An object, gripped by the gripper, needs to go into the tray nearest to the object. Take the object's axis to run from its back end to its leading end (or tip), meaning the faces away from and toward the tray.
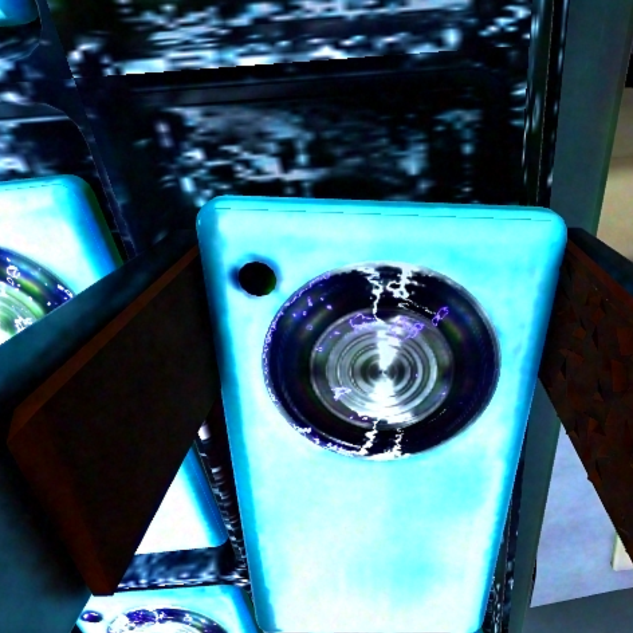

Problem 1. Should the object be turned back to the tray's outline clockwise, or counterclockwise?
counterclockwise
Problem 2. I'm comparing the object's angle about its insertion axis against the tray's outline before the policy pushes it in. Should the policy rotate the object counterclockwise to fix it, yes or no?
Yes.
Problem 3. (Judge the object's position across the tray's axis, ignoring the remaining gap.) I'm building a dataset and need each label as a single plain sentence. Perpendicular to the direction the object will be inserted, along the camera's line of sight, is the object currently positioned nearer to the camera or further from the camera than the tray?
It is positioned further from the camera.
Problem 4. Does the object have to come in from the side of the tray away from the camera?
Yes
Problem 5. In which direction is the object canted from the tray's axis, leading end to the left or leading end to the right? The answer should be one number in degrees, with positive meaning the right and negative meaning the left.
1
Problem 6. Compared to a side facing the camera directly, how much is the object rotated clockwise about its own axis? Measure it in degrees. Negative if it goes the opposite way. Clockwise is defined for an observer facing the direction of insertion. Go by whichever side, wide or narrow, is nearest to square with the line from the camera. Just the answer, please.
1
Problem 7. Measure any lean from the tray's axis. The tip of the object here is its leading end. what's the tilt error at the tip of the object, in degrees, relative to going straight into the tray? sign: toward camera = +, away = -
-2°
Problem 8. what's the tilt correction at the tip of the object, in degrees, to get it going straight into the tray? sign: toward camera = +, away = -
+2°
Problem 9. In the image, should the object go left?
Yes
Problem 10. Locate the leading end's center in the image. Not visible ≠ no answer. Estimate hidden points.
(376, 456)
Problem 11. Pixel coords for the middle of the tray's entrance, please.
(347, 391)
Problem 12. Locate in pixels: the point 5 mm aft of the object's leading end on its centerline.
(376, 474)
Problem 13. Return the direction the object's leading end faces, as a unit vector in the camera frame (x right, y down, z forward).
[-0.02, -0.48, 0.88]
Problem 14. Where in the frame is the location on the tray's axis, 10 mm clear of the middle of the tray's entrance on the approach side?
(345, 422)
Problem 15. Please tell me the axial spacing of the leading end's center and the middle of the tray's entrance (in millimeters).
14 mm
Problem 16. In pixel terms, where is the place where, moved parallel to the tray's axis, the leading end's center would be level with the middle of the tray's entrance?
(376, 411)
